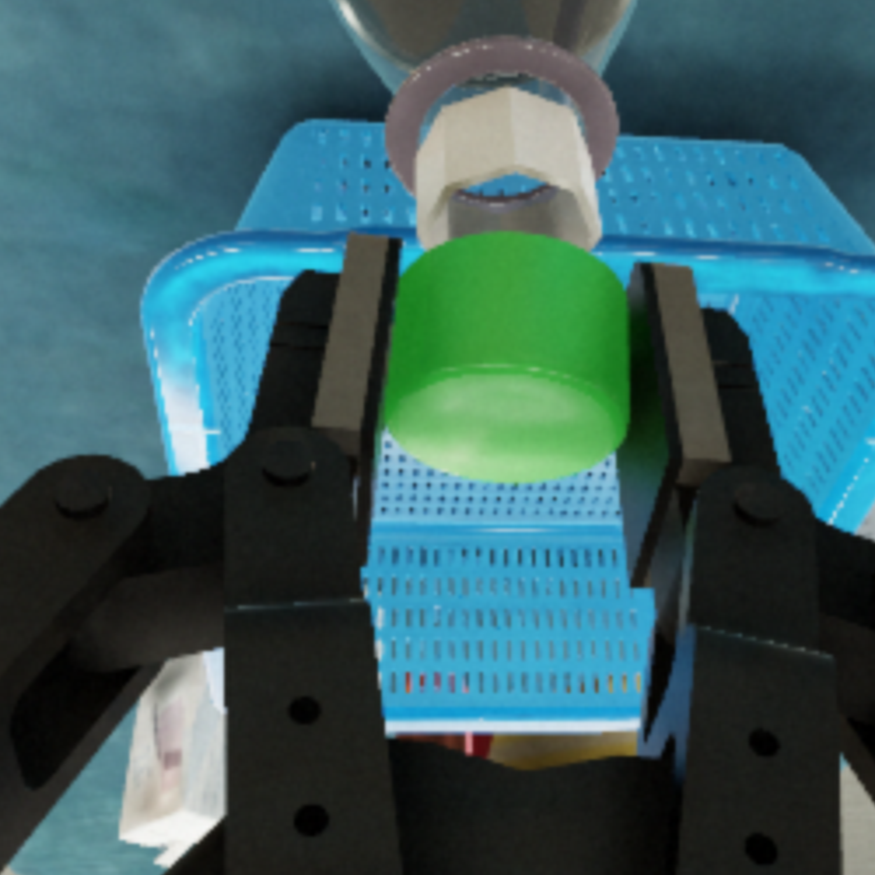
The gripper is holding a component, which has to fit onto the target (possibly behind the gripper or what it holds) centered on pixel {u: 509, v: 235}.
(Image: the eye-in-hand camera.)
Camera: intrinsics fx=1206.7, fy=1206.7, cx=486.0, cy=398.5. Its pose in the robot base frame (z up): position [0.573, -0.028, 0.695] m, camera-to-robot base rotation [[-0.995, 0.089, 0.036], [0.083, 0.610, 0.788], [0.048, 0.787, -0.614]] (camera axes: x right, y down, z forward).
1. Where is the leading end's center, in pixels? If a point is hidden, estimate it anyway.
(511, 306)

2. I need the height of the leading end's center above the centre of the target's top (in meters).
0.0115

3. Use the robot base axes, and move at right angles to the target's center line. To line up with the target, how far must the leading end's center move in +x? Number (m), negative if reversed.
-0.0006

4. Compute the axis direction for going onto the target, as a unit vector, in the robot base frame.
[0.00, 0.00, -1.00]

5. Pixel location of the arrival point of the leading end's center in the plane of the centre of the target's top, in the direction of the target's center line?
(506, 244)

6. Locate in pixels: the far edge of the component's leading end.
(517, 370)

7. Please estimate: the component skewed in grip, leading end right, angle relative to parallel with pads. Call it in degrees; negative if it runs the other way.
0

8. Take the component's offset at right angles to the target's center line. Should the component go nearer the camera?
Yes

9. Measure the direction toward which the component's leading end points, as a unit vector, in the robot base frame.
[-0.11, -0.10, -0.99]

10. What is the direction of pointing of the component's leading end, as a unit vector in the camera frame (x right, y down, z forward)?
[0.05, -0.85, 0.52]

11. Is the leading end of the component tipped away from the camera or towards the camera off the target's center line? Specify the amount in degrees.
6° towards

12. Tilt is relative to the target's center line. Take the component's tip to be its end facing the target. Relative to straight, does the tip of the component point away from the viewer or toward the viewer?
toward

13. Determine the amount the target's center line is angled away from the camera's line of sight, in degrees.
44

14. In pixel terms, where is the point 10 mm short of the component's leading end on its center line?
(507, 370)

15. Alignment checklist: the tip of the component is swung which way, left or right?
right

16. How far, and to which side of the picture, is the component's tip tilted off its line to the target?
6° to the right
